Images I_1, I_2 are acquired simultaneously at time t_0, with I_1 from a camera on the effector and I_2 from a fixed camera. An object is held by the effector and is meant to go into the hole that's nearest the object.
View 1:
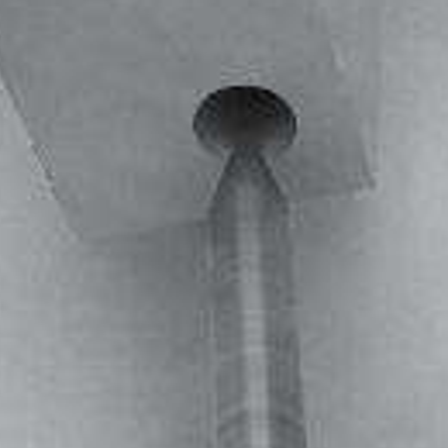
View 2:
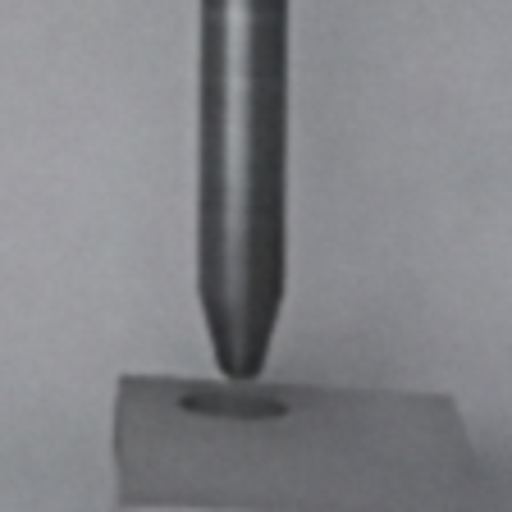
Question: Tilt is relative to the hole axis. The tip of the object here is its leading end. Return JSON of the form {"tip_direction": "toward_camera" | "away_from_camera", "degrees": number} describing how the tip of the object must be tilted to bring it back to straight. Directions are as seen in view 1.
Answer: {"tip_direction": "away_from_camera", "degrees": 5}

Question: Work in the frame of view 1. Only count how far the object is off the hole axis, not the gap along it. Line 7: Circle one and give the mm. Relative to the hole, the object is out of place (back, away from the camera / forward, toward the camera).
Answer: Back, away from the camera, 1.6 mm

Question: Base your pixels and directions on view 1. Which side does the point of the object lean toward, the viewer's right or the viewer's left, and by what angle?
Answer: The viewer's left, 5°
